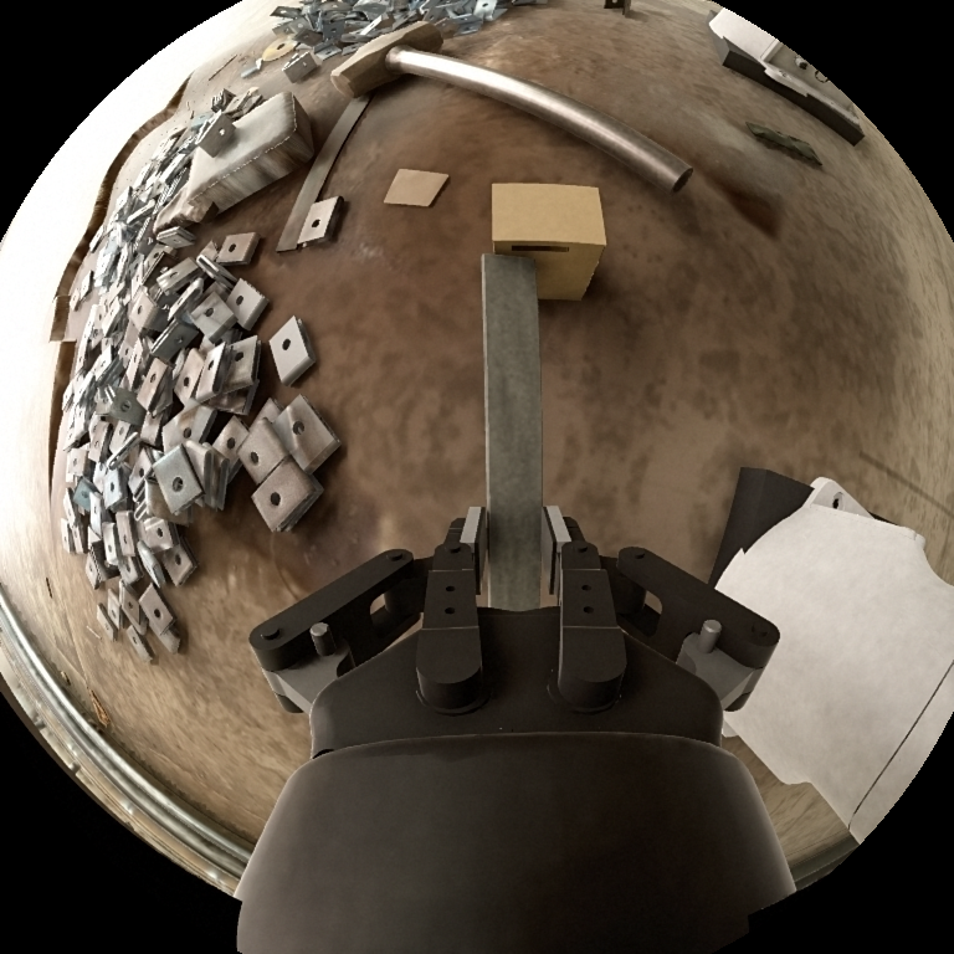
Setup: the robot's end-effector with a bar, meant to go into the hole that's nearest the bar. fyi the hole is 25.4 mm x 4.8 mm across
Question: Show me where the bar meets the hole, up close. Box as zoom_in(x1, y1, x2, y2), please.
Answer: zoom_in(340, 210, 610, 480)
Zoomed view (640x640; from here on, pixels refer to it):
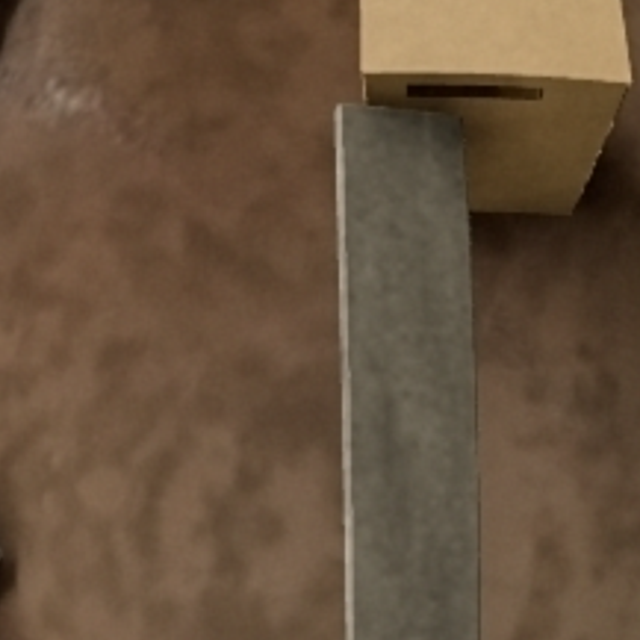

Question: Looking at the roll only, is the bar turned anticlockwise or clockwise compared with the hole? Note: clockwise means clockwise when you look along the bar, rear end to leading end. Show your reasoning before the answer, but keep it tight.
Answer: Across its leading end, its midline runs from [336, 106] to [460, 119]
Matched to the hole, that would run from [335, 114] to [464, 111]
So it's rolled about 17° clockwise
Answer: clockwise

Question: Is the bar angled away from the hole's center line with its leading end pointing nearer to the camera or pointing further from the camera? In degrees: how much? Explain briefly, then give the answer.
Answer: If it were straight, the bar would be seen about 60° from end-on
It's seen about 63° from end-on
Its rear end leans 63 - 60 = 3° further from the camera, so its leading end points nearer to the camera
Answer: nearer, 3°

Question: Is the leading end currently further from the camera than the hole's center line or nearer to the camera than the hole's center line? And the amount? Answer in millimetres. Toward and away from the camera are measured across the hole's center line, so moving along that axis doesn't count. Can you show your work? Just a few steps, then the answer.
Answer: Leading end at [399, 112], hole at [474, 91]
Gap along the axis ≈ 1.6 mm
Pushed straight in, it lands at [399, 105]
Its miss has a component of 13.4 px further from the camera
Scale that way ≈ 2.6 px/mm
Offset = 13.4 / 2.6 = 5.2 mm
Answer: further, 5.2 mm

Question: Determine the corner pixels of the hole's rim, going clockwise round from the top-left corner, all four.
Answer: [406, 84], [544, 88], [541, 100], [406, 96]

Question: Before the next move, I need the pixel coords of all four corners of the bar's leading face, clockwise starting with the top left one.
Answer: [338, 102], [464, 114], [457, 123], [334, 111]

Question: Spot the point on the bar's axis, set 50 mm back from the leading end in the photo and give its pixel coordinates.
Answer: [409, 358]

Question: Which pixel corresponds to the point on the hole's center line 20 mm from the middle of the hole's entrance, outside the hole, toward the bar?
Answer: [479, 183]

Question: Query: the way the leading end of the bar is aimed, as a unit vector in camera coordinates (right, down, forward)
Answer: [-0.02, -0.99, -0.12]

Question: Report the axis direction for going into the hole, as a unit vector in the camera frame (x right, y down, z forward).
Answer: [0.01, -1.00, -0.07]

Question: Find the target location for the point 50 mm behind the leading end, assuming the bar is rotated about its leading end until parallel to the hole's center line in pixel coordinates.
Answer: [401, 355]
